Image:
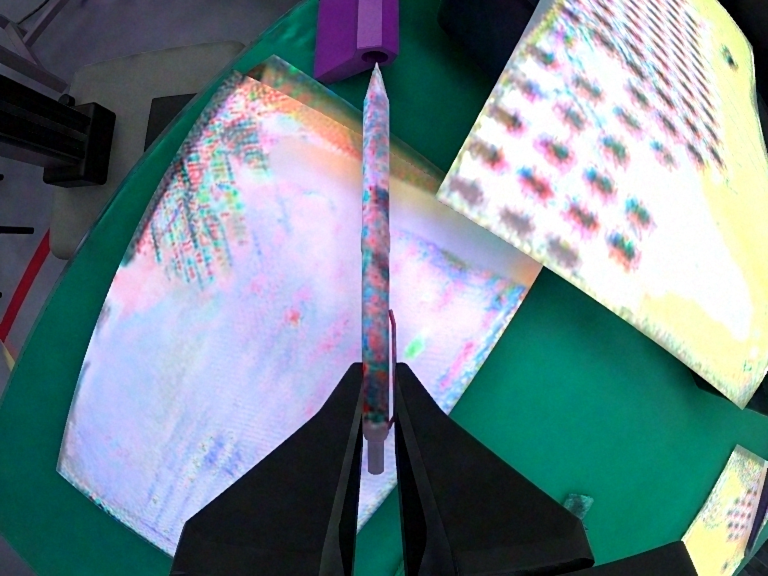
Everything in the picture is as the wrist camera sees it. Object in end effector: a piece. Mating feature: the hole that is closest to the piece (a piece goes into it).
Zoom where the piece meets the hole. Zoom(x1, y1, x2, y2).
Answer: zoom(310, 30, 420, 140)
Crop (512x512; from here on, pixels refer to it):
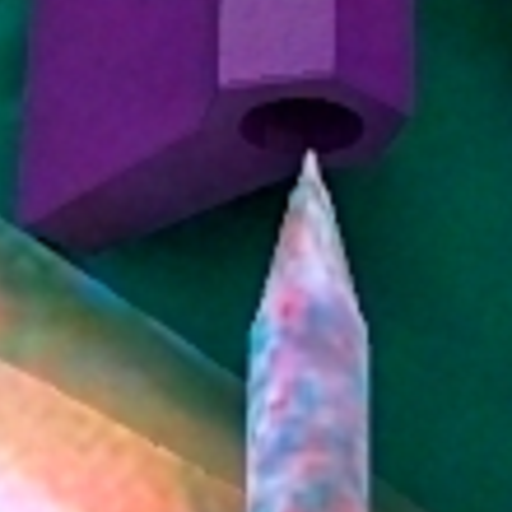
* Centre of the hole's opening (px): (301, 127)
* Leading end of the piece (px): (310, 153)
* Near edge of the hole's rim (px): (301, 97)
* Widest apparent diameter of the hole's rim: 126 px
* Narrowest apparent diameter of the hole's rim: 57 px
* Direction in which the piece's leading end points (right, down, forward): [0.00, -1.00, 0.03]
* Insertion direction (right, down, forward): [0.01, -1.00, -0.07]
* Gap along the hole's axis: 2.6 mm
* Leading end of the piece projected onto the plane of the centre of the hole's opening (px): (311, 125)
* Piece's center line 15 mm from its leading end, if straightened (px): (307, 331)
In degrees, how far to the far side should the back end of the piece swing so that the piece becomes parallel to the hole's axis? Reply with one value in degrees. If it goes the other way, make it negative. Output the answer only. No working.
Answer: 6
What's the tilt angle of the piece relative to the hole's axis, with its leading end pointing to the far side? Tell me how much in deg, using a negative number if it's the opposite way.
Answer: 6
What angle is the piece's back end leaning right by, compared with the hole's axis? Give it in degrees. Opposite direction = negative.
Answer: 1
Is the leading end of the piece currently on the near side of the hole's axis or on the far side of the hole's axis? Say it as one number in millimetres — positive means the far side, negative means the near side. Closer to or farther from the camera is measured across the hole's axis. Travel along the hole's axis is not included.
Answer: -0.4
